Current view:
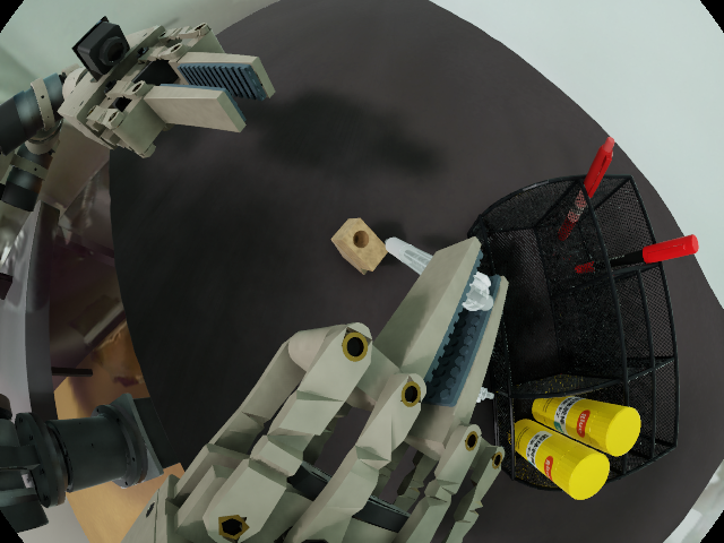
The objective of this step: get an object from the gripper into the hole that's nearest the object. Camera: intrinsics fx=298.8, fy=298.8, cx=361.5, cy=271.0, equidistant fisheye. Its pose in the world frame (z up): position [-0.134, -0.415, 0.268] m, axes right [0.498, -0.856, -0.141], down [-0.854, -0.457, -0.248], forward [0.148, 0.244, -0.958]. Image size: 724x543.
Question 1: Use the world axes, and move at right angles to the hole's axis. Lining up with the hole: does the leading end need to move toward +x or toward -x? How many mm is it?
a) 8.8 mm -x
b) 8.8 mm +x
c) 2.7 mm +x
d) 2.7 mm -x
a
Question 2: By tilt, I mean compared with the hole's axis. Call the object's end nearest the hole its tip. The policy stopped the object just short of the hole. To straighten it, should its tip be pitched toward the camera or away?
Its tip should be pitched toward the camera.
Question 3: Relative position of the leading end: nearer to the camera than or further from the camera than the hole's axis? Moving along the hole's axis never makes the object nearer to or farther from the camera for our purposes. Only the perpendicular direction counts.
Further
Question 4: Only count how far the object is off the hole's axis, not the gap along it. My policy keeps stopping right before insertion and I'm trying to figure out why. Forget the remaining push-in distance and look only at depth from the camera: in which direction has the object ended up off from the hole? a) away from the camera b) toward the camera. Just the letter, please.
a
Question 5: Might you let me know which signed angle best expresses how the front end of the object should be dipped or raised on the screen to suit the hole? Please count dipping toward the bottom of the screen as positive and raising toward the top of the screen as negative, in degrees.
+7°
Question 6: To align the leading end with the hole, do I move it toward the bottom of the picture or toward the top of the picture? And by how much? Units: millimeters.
Up, 0.6 mm
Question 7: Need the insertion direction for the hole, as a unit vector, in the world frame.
[0.01, 0.67, -0.74]
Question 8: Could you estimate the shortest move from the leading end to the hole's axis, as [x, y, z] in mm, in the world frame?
[-8.8, 12.3, 11.0]
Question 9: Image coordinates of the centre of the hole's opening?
[361, 239]
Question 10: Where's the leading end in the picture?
[387, 241]
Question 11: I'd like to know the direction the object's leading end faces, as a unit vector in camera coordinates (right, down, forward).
[-0.14, -0.23, 0.96]
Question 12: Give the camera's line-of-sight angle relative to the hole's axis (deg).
28 degrees
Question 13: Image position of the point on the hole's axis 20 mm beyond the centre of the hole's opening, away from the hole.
[374, 240]
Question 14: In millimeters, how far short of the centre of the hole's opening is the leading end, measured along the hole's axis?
8.1 mm
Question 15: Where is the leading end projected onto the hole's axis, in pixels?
[366, 239]
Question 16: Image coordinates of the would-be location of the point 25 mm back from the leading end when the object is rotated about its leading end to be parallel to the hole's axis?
[406, 243]
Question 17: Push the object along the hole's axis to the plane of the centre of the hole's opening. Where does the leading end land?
[382, 241]
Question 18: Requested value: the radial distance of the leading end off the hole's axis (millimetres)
18.7 mm
